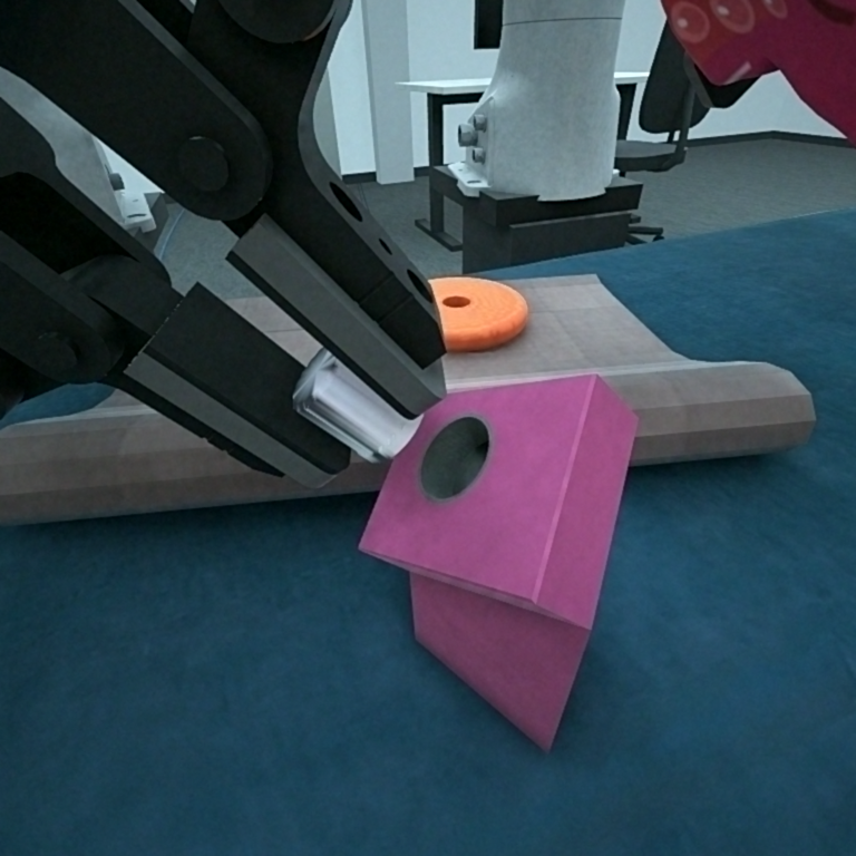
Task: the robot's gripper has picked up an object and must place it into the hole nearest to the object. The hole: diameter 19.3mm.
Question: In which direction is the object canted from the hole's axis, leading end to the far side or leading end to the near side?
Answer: near side

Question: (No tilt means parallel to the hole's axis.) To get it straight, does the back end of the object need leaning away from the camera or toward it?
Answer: Toward the camera

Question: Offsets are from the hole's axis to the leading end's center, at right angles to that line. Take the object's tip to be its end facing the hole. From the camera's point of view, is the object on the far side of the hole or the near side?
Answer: The near side

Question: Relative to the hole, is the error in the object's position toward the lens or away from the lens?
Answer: Toward the lens

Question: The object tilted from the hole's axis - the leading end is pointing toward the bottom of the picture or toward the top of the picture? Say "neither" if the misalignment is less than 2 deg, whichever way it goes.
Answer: neither

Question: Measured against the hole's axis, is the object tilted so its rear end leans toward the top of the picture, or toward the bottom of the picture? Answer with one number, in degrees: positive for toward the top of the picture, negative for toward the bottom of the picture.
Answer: 1
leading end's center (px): (394, 423)
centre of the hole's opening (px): (453, 456)
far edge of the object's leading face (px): (378, 412)
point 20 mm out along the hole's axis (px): (383, 410)
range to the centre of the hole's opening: 10.1 cm
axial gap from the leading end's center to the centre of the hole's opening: 17.3 mm
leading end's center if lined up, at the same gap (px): (393, 417)
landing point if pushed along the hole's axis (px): (454, 462)
